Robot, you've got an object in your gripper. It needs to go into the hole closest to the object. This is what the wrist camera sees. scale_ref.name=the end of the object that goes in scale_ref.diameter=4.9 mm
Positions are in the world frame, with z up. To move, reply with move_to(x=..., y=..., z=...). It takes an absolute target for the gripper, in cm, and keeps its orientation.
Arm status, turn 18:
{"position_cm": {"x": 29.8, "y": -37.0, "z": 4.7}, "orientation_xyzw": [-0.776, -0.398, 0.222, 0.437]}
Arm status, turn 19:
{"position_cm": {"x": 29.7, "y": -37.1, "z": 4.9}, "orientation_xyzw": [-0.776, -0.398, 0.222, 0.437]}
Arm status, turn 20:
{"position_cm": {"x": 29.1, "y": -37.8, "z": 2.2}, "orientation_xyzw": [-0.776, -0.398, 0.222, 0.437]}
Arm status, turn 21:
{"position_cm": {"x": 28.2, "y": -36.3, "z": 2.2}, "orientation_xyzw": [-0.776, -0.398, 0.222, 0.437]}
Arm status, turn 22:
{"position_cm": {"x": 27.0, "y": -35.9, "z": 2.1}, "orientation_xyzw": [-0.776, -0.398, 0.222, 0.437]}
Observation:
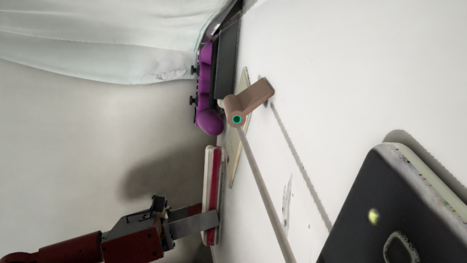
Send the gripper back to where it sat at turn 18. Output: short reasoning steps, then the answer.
Now at {"x": 27.0, "y": -35.9, "z": 2.1}
Move by {"x": 2.8, "y": -1.1, "z": 2.6}
x: 27.0 + 2.8 = 29.8
y: -35.9 - 1.1 = -37.0
z: 2.1 + 2.6 = 4.7
So: move_to(x=29.8, y=-37.0, z=4.7)
